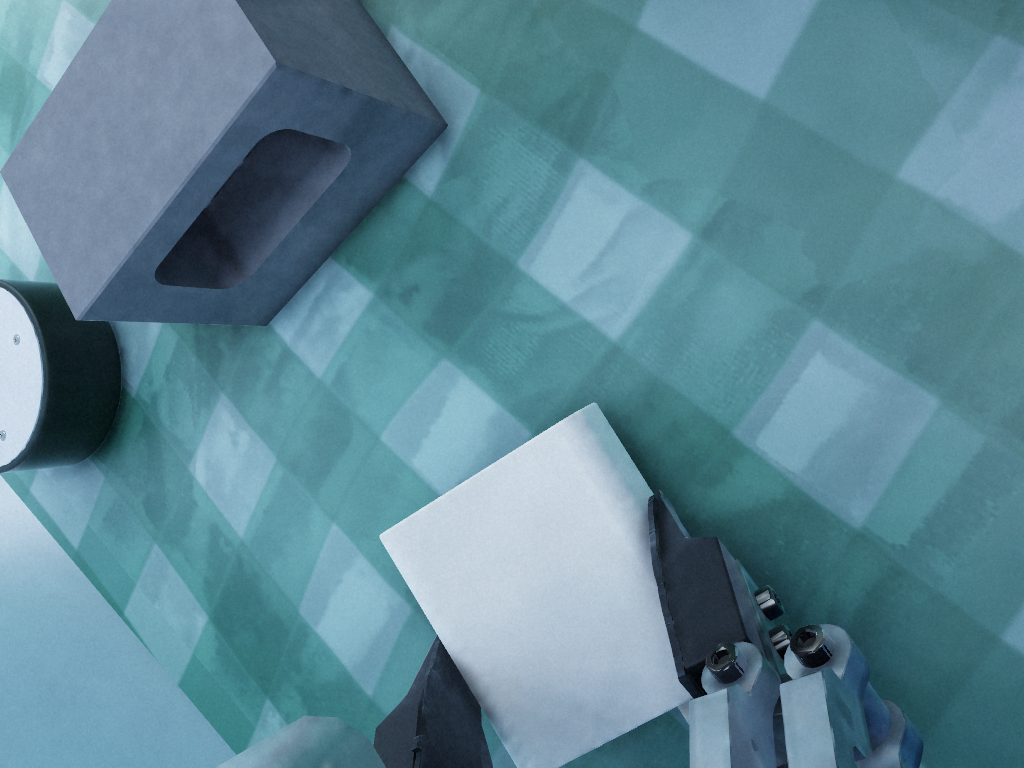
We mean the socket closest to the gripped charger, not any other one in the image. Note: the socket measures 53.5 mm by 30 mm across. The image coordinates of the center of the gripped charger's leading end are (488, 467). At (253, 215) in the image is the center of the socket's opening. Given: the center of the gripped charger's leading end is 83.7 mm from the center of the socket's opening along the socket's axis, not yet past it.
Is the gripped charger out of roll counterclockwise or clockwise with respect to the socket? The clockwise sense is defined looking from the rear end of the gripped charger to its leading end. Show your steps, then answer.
Across its leading end, its midline runs from (394, 526) to (587, 404)
Matched to the socket, that would run from (404, 520) to (581, 408)
So it's rolled about 11° clockwise
So: Clockwise
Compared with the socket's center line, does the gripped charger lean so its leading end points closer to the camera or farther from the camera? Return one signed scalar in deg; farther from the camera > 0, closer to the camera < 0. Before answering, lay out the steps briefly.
If it were straight, the gripped charger would be seen about 77° from end-on
It's seen about 89° from end-on
Its rear end leans 89 - 77 = 12° farther from the camera, so its leading end points closer to the camera
So: -12
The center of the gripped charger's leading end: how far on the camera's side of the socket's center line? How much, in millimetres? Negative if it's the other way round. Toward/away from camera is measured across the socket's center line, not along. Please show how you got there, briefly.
Leading end at (488, 467), socket at (253, 215)
Gap along the axis ≈ 83.7 mm
Pushed straight in, it lands at (307, 183)
Its miss has a component of 1.4 px closer to the camera
Scale that way ≈ 2.35 px/mm
Offset = 1.4 / 2.35 = 0.6 mm
So: 0.6
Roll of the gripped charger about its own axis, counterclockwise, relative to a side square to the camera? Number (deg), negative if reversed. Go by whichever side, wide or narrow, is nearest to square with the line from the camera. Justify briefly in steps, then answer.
Across its leading end, its midline runs from (394, 526) to (587, 404)
Square to the camera, that would run from (384, 531) to (589, 404)
So it's rolled about 19° counterclockwise
So: 19
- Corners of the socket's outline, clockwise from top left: (272, 123), (361, 149), (238, 290), (143, 283)
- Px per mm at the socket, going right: 4.2
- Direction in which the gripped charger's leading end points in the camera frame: [-0.53, -0.85, 0.08]
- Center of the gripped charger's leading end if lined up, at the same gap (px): (429, 505)
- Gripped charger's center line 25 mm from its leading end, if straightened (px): (550, 565)
